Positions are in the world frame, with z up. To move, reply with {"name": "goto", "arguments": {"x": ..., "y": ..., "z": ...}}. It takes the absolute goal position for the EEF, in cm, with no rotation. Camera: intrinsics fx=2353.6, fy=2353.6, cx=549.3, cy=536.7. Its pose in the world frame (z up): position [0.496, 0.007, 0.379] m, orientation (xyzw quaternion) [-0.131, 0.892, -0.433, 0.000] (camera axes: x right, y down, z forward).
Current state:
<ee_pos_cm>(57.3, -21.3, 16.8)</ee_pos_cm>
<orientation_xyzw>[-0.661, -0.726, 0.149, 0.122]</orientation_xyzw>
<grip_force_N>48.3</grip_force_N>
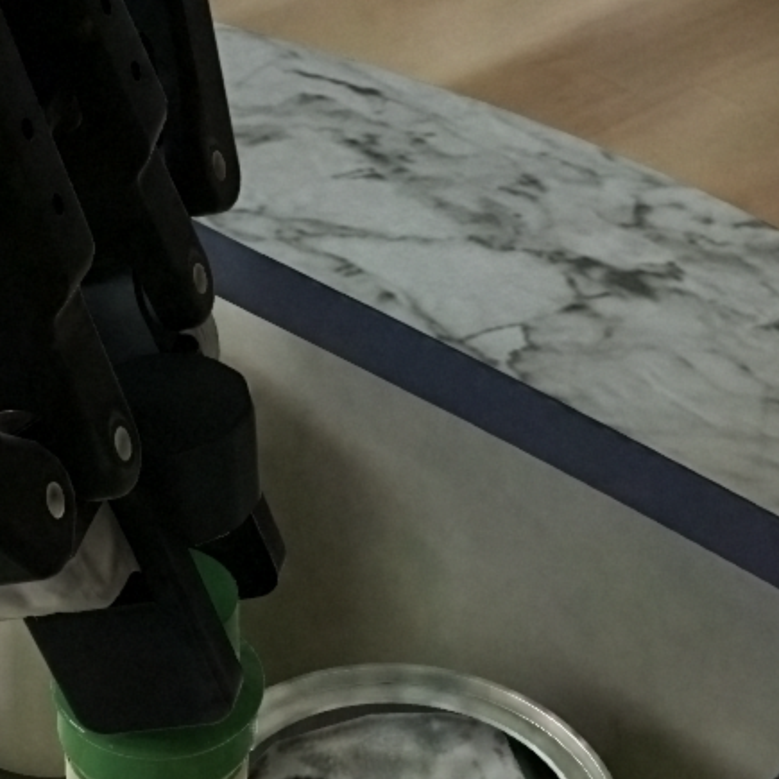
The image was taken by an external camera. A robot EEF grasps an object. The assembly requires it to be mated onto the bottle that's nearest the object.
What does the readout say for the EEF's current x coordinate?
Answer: 57.3 cm
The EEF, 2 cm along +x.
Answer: {"name": "goto", "arguments": {"x": 59.3, "y": -21.3, "z": 16.8}}
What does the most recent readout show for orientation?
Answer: [-0.661, -0.726, 0.149, 0.122]
